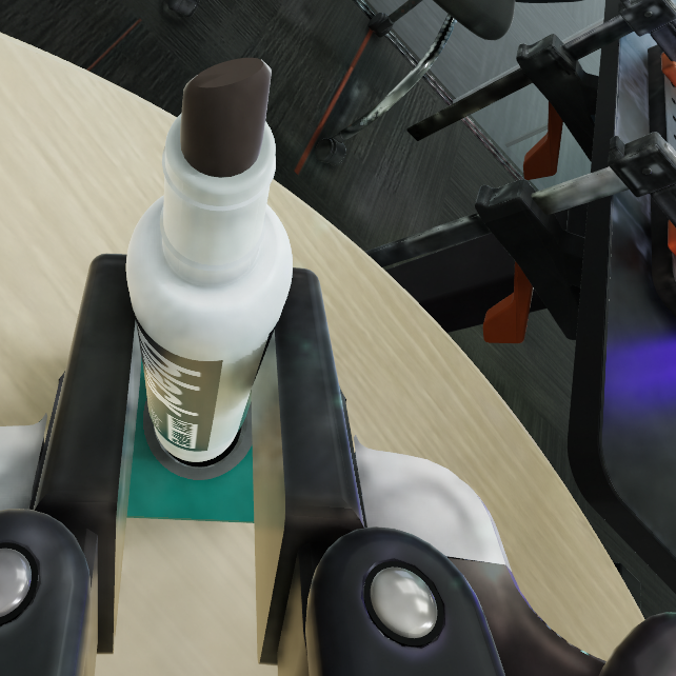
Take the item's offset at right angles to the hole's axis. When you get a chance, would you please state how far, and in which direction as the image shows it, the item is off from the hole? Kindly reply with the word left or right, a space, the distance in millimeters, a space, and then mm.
left 0.9 mm

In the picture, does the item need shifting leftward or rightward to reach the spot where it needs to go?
It needs shifting rightward.

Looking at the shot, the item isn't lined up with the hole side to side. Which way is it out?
Left

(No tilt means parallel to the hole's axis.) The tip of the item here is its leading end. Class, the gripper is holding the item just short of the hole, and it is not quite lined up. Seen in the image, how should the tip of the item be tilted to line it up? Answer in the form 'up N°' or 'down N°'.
up 7°
